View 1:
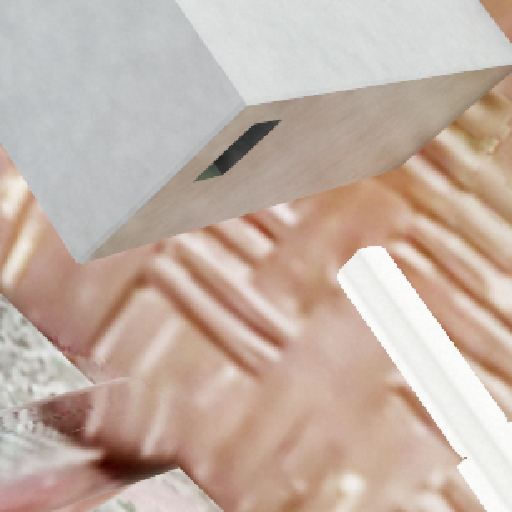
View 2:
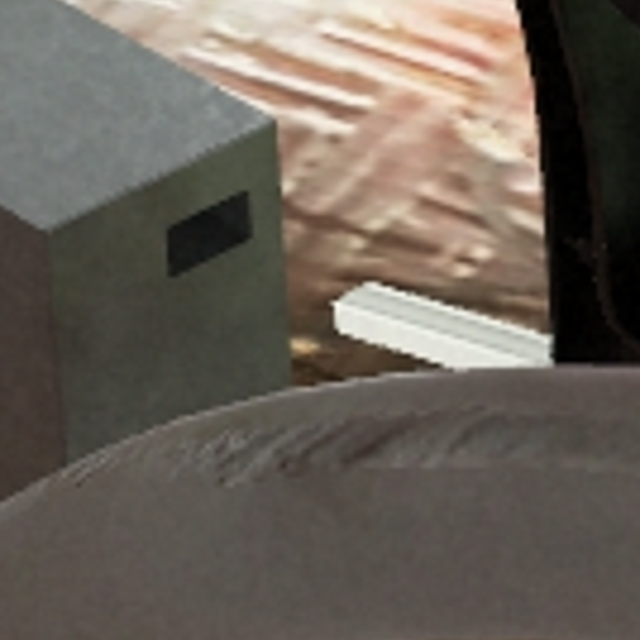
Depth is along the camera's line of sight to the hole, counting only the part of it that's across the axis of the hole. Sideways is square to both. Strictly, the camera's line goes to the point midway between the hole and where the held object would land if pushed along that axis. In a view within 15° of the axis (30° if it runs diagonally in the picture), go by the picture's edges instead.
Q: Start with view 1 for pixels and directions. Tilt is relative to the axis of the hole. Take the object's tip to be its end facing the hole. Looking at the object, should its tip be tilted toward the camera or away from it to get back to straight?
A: toward
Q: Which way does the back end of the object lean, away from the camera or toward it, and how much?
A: Toward the camera, 10.3 degrees.
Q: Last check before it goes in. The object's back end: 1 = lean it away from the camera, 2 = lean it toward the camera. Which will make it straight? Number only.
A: 1
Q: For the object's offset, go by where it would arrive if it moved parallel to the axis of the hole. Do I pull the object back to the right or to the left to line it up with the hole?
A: left
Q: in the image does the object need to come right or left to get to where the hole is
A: left
